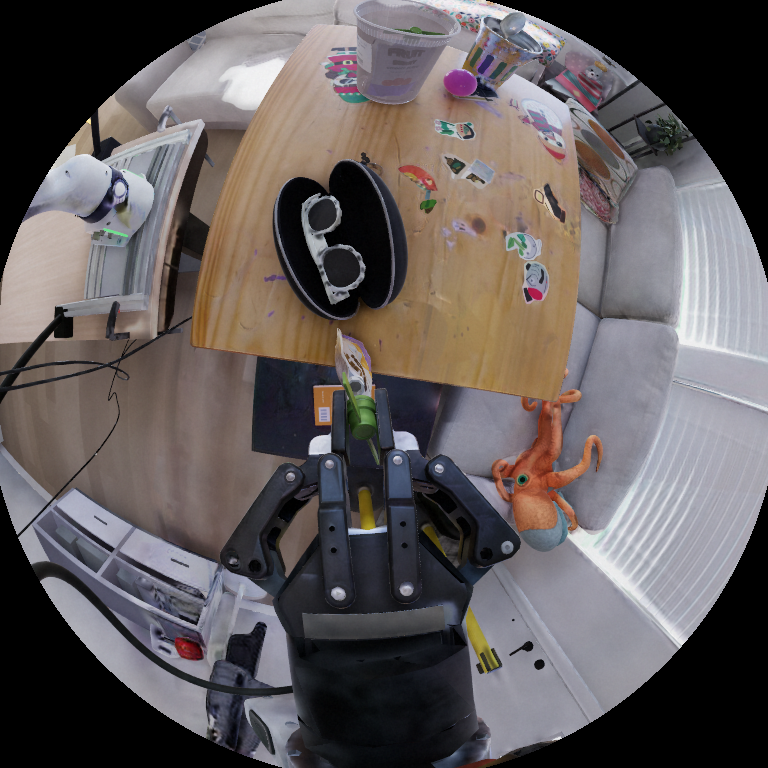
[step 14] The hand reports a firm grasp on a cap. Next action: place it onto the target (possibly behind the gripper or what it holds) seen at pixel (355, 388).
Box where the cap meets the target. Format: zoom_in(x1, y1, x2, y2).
zoom_in(310, 350, 410, 450)
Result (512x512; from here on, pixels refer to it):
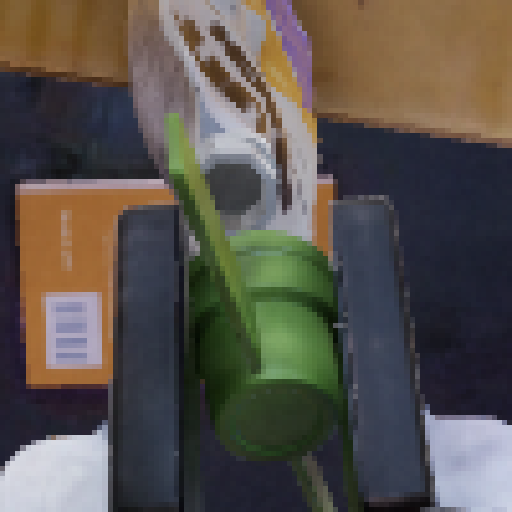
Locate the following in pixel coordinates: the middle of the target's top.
(231, 197)
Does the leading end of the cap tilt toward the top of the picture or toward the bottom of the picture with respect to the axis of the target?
Up
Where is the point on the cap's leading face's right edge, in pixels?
(337, 285)
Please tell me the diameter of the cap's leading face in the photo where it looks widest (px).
163 px
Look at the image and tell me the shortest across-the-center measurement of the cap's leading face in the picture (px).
120 px
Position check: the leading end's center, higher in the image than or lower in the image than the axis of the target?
Lower
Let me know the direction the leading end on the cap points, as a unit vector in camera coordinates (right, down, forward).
[-0.18, -0.61, 0.77]
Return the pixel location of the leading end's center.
(256, 290)
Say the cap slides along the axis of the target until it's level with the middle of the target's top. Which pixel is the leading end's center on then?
(242, 231)
